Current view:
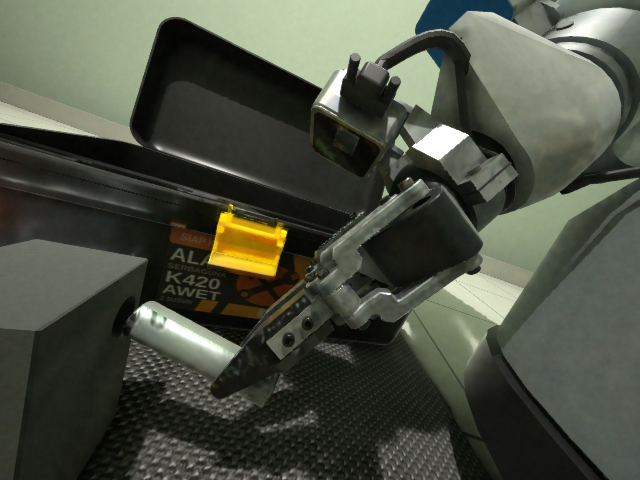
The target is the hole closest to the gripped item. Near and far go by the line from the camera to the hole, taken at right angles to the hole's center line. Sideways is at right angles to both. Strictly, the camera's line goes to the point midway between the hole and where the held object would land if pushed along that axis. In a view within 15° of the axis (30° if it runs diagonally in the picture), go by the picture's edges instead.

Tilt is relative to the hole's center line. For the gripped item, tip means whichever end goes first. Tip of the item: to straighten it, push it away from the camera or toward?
Toward
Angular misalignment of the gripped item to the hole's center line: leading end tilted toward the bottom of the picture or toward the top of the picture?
up
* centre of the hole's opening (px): [124, 316]
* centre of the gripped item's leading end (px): [138, 316]
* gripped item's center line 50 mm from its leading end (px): [232, 365]
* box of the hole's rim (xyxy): [111, 295, 135, 338]
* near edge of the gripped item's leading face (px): [130, 314]
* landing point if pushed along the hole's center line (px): [124, 315]
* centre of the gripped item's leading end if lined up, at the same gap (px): [138, 317]
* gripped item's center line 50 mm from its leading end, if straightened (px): [246, 327]
